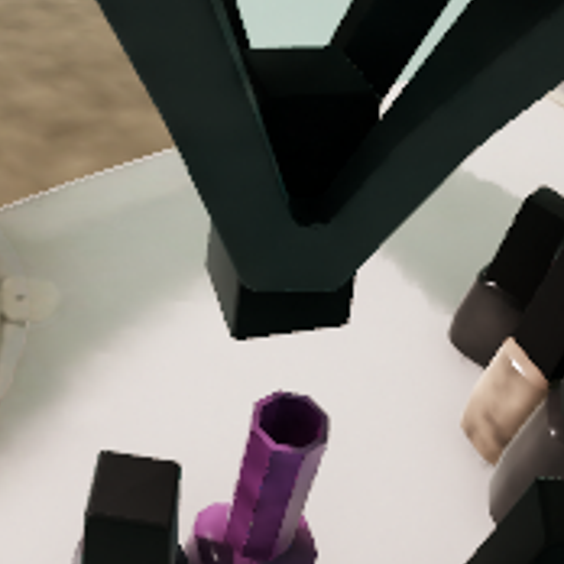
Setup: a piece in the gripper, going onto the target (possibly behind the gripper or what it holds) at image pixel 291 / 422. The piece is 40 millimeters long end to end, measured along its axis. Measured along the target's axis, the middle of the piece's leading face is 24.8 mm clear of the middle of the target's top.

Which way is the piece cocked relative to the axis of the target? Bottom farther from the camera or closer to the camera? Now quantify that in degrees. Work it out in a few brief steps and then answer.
If it were straight, the piece would be seen about 50° from end-on
It's seen about 48° from end-on
Its tail end leans 50 - 48 = 2° closer to the camera, so its bottom points farther from the camera
So: 2° farther

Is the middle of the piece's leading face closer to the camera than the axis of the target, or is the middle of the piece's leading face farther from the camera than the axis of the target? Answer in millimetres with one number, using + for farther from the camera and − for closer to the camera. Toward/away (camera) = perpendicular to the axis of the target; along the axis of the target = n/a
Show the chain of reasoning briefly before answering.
Bottom at [275, 291], target at [291, 422]
Gap along the axis ≈ 24.8 mm
Pushed straight on, it lands at [251, 392]
Its miss has a component of 18.7 px farther from the camera
Scale that way ≈ 4.09 px/mm
Offset = 18.7 / 4.09 = 4.6 mm
So: 4.6

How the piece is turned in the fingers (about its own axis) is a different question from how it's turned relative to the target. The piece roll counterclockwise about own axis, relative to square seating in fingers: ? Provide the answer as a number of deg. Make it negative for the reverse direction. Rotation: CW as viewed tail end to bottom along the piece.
10

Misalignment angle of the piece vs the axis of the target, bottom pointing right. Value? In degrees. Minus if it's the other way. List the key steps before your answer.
Bottom at [275, 291]
30 mm back along its center line: [297, 132]
If it were straight, that would be at [313, 132]
The difference has a component of 15.9 px left
At about 7.19 px/mm, that's 15.9 / 7.19 = 2.2 mm
Its tail end leans asin(2.2 / 30) = 4° that way, so its bottom points right
So: 4

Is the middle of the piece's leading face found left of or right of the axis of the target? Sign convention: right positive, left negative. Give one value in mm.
-8.3

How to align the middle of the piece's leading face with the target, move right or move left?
Right

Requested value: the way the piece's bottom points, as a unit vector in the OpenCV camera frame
[-0.11, 0.64, 0.76]

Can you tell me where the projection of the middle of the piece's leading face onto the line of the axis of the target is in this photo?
[321, 322]
